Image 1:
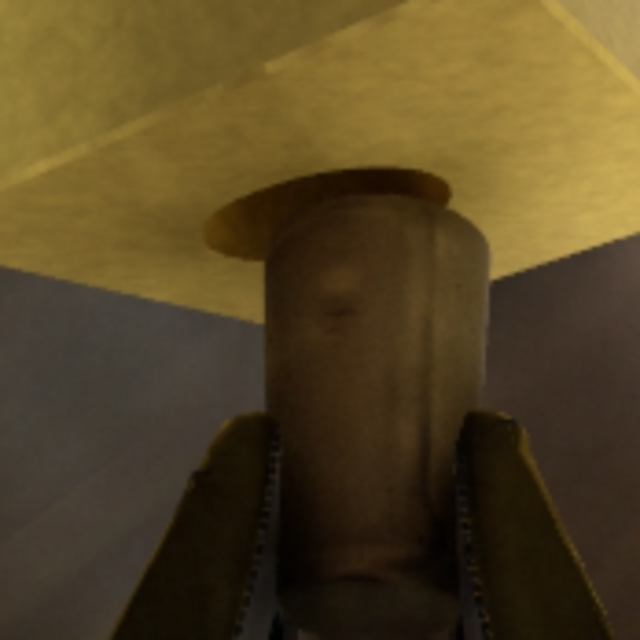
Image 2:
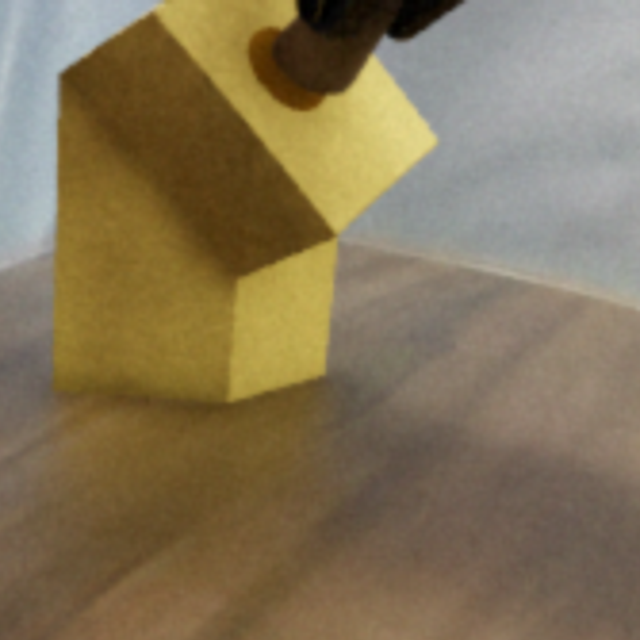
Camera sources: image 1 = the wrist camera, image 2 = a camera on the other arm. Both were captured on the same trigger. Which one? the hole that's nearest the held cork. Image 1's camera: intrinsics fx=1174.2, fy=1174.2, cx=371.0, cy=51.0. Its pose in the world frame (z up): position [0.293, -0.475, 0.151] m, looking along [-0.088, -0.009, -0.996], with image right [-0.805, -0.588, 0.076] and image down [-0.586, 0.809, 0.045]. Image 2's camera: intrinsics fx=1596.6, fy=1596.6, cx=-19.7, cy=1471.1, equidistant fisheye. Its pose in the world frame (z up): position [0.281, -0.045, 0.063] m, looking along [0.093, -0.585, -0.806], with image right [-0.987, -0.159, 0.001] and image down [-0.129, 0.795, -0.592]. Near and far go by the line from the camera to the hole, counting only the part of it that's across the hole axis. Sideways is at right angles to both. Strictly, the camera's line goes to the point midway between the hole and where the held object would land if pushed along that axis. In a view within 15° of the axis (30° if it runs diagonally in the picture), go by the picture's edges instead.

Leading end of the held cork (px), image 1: (377, 256)
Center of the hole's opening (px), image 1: (327, 217)
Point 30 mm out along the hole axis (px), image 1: (387, 561)
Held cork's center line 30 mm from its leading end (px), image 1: (369, 600)
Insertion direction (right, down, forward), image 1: [-0.18, -0.88, 0.44]
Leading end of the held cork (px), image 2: (312, 63)
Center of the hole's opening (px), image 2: (287, 68)
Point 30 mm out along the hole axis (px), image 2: (378, 23)
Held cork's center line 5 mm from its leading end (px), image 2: (321, 51)
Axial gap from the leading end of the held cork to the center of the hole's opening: 4.4 mm
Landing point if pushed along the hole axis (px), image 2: (299, 70)
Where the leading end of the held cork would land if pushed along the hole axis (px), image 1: (369, 211)
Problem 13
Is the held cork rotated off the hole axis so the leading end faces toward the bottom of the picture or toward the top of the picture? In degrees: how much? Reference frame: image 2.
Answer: Down, 18 deg
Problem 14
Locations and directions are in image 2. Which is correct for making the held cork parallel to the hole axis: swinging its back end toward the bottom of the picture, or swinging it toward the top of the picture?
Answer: Down
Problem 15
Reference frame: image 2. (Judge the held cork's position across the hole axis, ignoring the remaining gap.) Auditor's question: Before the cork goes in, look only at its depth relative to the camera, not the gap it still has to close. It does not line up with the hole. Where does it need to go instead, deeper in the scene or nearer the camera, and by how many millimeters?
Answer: Nearer the camera, 3.6 mm
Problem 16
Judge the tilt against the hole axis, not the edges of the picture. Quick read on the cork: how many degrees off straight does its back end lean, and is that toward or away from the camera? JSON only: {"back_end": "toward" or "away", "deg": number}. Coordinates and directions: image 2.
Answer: {"back_end": "toward", "deg": 5}
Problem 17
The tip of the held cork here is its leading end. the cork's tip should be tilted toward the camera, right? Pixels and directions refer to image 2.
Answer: yes
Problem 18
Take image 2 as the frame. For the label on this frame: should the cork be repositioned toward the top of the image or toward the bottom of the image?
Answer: Top
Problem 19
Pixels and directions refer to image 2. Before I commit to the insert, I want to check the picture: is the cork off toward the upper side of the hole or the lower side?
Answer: It's off toward the lower side in the picture.
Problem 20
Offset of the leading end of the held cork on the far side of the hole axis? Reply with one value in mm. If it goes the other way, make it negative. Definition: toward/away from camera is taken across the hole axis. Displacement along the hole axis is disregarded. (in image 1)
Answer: 0.3
